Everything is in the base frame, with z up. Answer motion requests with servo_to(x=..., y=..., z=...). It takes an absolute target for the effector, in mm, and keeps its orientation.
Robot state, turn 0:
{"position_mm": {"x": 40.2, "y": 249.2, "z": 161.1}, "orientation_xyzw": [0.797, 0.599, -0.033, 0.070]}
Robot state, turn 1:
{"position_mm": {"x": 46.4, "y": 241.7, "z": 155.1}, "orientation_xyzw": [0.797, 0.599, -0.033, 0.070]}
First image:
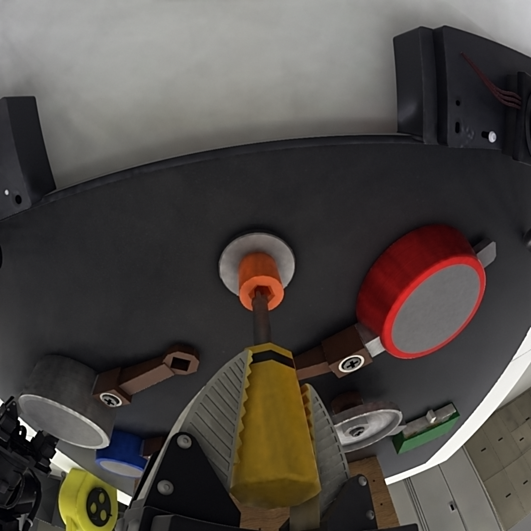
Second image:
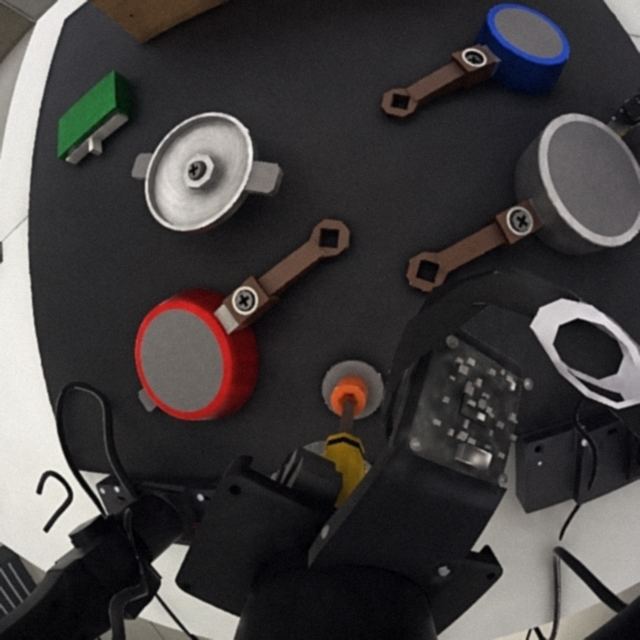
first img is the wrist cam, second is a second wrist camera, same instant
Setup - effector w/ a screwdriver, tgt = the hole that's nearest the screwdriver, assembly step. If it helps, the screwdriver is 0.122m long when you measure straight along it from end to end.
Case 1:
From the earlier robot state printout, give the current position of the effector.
{"x": 46.4, "y": 241.7, "z": 155.1}
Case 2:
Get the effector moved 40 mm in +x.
servo_to(x=86.4, y=241.7, z=155.1)
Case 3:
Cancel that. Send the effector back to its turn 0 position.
servo_to(x=40.2, y=249.2, z=161.1)
